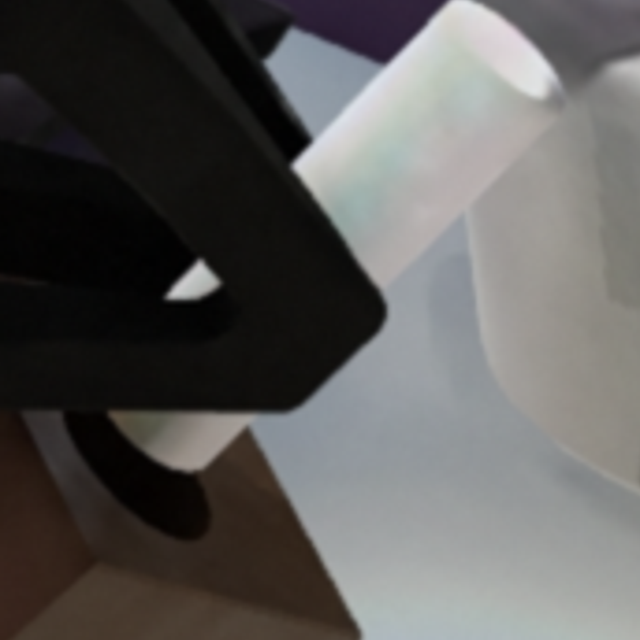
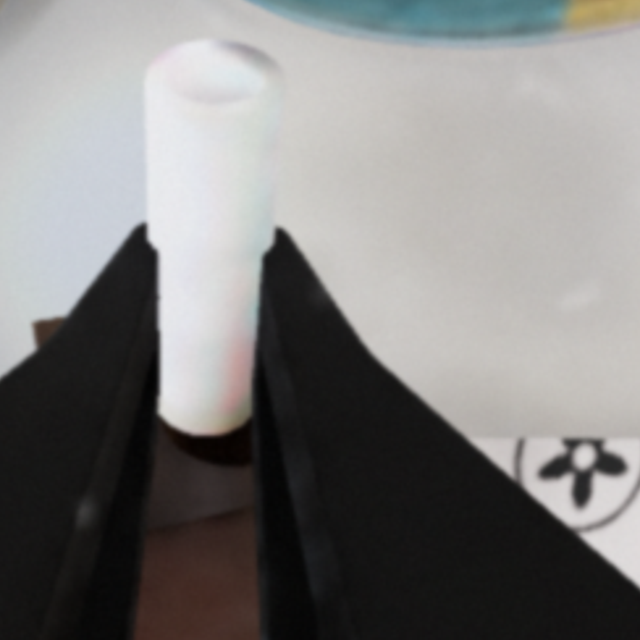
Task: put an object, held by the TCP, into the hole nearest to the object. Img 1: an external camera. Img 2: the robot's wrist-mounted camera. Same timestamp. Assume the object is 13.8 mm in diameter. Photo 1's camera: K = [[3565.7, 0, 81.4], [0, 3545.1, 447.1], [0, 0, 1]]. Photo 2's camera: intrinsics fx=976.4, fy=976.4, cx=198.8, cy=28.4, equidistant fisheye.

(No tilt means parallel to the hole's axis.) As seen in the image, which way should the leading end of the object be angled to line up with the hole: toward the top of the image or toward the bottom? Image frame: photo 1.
top

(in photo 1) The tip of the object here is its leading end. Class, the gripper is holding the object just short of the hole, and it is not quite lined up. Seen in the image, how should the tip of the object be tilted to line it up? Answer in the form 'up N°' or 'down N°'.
up 3°

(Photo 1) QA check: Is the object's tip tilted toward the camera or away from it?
The tip is tilted 4° away from the camera.

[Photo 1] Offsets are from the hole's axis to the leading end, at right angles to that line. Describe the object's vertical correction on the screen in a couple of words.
Move it down

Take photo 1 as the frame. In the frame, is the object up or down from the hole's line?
It's up from the line in the frame.

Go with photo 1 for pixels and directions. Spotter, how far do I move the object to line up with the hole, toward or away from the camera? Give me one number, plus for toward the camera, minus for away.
+3.0 mm
